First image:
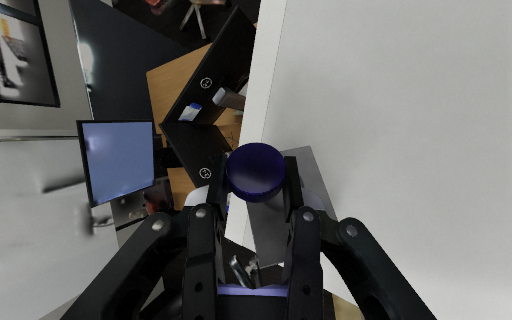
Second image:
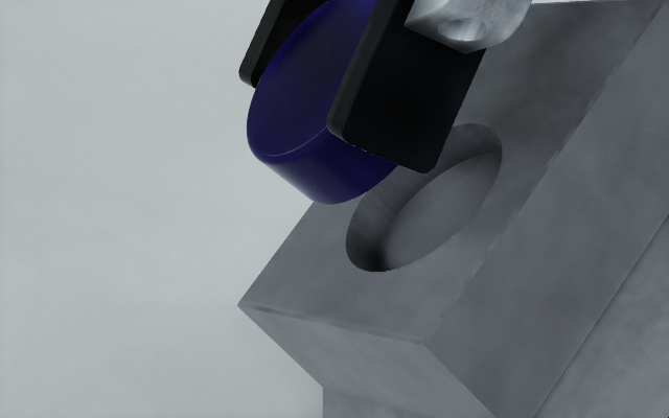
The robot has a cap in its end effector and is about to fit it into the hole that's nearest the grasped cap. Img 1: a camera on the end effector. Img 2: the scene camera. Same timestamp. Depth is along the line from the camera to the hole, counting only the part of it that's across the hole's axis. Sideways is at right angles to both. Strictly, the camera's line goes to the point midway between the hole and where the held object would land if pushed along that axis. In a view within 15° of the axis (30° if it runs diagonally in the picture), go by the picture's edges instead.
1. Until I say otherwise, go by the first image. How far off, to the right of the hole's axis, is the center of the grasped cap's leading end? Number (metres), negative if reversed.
-0.0241
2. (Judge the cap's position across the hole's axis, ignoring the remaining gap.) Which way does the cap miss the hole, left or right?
left
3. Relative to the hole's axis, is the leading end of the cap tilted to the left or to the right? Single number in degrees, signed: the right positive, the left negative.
+1
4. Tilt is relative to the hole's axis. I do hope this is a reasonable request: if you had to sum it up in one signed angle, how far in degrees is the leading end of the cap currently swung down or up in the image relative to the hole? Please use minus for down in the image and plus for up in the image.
-9°
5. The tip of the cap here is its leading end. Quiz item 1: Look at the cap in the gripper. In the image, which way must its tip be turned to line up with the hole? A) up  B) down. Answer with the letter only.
A
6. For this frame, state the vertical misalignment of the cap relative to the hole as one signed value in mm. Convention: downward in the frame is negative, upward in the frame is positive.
+0.7 mm
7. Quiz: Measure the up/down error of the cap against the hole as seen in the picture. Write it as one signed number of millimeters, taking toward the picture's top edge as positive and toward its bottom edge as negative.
+0.7 mm
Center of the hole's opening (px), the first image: x=281, y=187
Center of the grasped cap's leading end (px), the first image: x=255, y=176
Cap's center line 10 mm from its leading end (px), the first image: x=255, y=169
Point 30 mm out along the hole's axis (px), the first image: x=287, y=178
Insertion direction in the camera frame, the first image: [-0.03, 0.36, 0.93]
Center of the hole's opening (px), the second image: x=422, y=197
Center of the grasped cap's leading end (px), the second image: x=371, y=118
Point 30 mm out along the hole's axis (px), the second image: x=335, y=104
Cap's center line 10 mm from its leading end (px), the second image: x=335, y=91
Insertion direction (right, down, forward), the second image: [0.62, 0.64, 0.45]
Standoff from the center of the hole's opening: 0.0332 m
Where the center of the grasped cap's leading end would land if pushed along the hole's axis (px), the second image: x=472, y=226
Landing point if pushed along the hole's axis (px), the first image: x=254, y=186
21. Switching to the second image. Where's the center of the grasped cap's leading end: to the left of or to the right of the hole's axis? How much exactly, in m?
0.0035 m right
